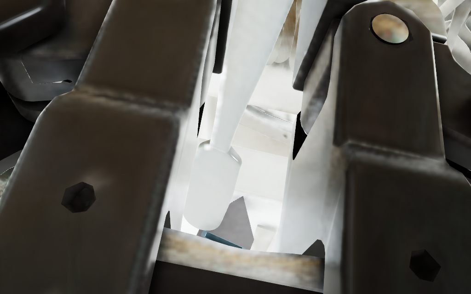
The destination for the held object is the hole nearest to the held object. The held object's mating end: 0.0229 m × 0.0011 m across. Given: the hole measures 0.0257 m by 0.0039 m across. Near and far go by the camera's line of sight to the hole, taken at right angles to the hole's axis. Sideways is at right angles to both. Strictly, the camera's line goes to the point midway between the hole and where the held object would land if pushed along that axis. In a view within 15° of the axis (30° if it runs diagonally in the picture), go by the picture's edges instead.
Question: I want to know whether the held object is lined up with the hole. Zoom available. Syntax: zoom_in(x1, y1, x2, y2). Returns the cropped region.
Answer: zoom_in(140, 140, 280, 280)
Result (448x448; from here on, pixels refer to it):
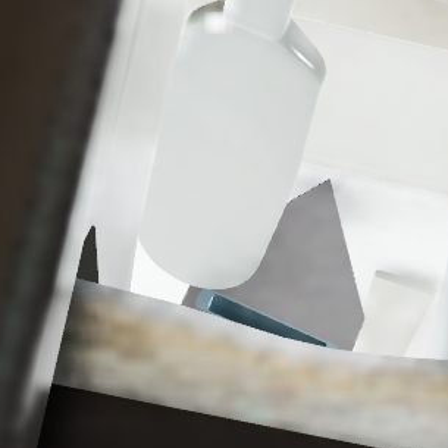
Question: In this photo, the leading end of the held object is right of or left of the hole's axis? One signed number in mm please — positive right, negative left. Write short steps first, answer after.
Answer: Leading end at (184, 280), hole at (267, 326)
Gap along the axis ≈ 18.5 mm
Pushed straight in, it lands at (176, 308)
Its miss has a component of 90.9 px left
Scale that way ≈ 4.92 px/mm
Offset = 90.9 / 4.92 = 18.5 mm
Answer: -18.5
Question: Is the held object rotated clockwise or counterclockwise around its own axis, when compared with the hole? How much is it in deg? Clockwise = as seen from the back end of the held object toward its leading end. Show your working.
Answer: Across its leading end, its midline runs from (164, 272) to (205, 289)
Matched to the hole, that would run from (164, 271) to (205, 289)
So it's rolled about 2° counterclockwise
Answer: counterclockwise, 2°
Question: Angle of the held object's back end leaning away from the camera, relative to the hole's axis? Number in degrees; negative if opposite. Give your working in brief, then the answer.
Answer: If it were straight, the held object would be seen about 18° from end-on
It's seen about 19° from end-on
Its back end leans 19 - 18 = 1° farther from the camera, so its leading end points closer to the camera
Answer: +1
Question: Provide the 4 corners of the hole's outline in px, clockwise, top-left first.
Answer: (213, 292), (328, 344), (321, 361), (205, 309)
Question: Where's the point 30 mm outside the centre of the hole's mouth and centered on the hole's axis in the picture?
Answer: (291, 281)
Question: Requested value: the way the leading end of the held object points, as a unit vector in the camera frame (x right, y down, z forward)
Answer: [-0.18, 0.49, 0.85]
